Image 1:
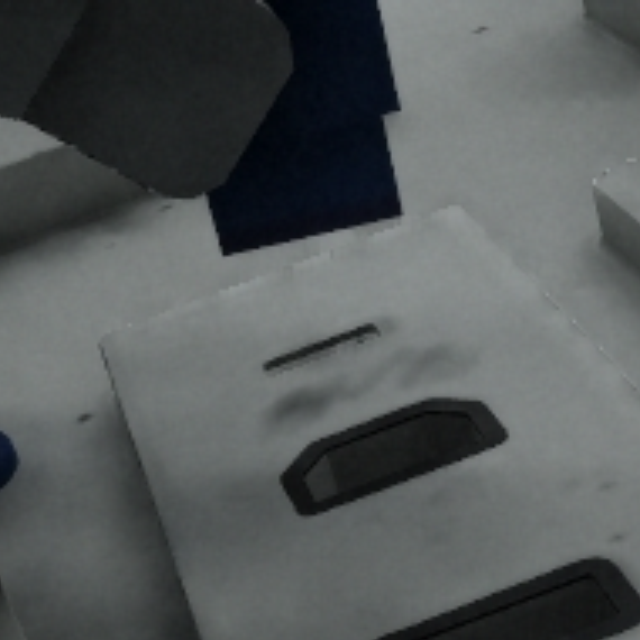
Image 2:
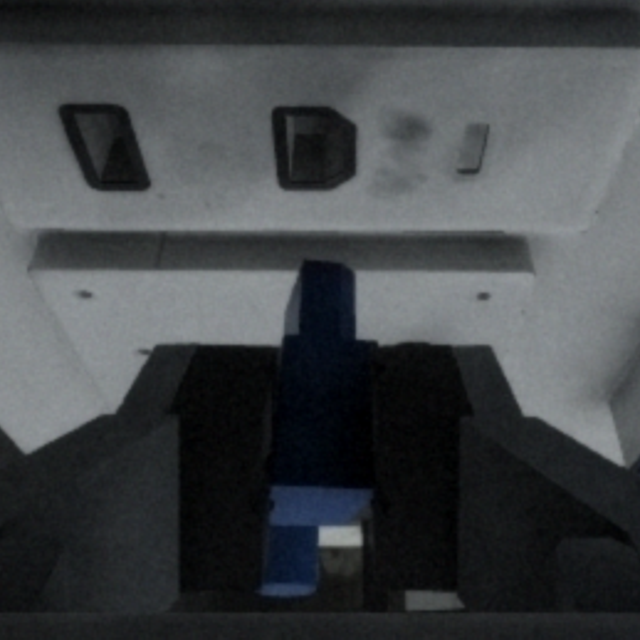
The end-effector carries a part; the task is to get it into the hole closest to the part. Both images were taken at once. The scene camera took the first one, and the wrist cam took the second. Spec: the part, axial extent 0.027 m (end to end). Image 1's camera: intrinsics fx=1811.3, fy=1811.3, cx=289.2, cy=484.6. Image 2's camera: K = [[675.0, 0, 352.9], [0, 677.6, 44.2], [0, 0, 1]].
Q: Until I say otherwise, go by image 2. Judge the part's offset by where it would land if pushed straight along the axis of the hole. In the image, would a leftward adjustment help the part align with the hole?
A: Yes
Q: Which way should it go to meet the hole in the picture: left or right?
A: Left
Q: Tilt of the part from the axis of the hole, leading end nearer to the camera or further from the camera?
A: Nearer
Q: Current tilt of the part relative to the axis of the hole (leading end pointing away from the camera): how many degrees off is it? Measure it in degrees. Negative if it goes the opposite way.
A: -3.4
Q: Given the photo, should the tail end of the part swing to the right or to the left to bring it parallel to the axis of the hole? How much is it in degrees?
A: 0.1° left
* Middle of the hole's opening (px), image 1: (387, 449)
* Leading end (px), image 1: (311, 221)
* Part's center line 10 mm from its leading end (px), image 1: (288, 125)
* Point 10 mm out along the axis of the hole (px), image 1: (362, 367)
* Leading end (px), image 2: (320, 289)
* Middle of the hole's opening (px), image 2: (315, 150)
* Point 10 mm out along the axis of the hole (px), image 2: (312, 198)
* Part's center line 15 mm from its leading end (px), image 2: (316, 400)
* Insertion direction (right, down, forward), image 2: [0.00, -0.67, 0.74]
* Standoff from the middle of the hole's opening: 26 mm
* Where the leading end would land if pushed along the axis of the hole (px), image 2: (325, 149)
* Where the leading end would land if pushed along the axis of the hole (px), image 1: (379, 443)
